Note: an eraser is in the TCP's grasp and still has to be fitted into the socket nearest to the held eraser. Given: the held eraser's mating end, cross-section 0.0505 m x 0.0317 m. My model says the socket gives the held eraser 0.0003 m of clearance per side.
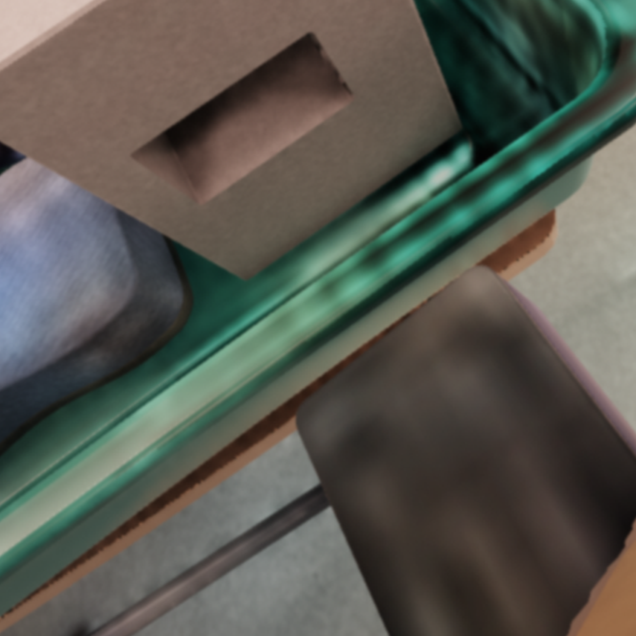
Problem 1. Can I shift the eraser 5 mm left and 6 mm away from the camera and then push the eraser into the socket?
No. That move goes the wrong way. Tilt the eraser's rear end 7° away from the camera, pivoting on its leading end. Roll it 9° clockwise, as seen from its rear end. Move the eraser 5 mm left and 6 mm toward the camera. Then slide it straight in.
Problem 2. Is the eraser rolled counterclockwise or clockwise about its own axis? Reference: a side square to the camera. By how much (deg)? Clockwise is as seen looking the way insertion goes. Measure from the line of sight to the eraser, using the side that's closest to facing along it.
Counterclockwise, 16°
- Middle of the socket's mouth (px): (252, 124)
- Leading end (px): (416, 348)
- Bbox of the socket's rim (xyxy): [128, 30, 356, 205]
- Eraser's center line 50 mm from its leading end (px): (555, 582)
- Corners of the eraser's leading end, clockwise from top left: (290, 407), (476, 257), (525, 297), (367, 422)
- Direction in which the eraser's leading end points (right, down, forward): [-0.48, -0.67, 0.57]
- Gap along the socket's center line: 69 mm
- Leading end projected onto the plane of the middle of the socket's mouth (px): (277, 127)
